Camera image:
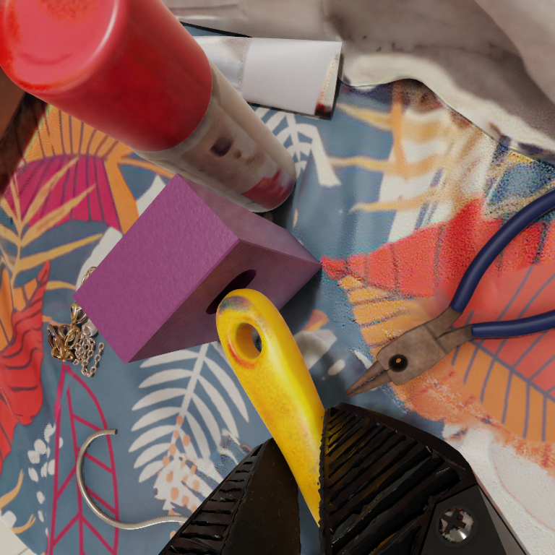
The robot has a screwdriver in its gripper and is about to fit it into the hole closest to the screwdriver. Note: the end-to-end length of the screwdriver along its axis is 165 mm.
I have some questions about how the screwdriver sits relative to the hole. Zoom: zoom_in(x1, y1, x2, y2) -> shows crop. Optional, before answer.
zoom_in(140, 200, 450, 510)
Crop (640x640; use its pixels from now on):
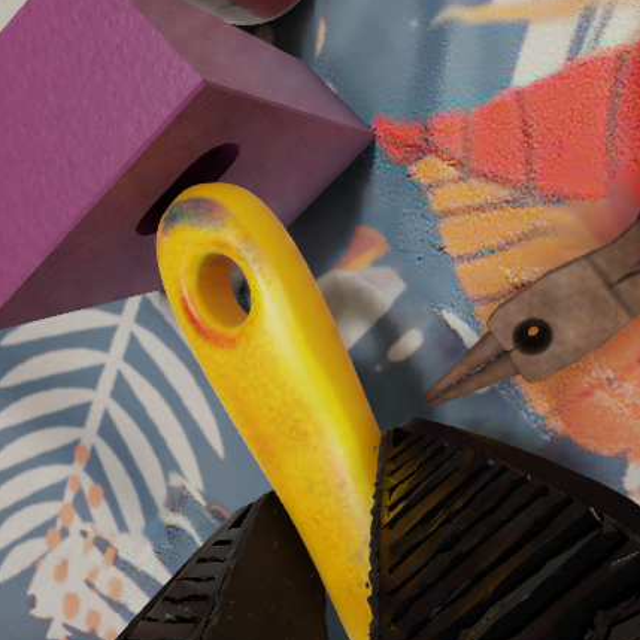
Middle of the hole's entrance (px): (189,189)
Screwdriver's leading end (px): (189,187)
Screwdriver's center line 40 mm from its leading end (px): (321,449)
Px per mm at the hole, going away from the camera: 1.8
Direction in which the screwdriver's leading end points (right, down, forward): [-0.46, -0.85, 0.26]
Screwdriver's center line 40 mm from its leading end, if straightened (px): (383,403)
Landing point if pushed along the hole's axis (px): (177,173)

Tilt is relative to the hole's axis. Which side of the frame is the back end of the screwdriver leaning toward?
Left

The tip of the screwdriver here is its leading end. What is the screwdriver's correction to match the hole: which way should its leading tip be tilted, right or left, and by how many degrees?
Left, 14.6 degrees

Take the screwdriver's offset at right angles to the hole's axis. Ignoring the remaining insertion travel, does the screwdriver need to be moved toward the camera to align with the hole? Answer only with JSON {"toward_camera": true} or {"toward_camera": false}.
{"toward_camera": false}
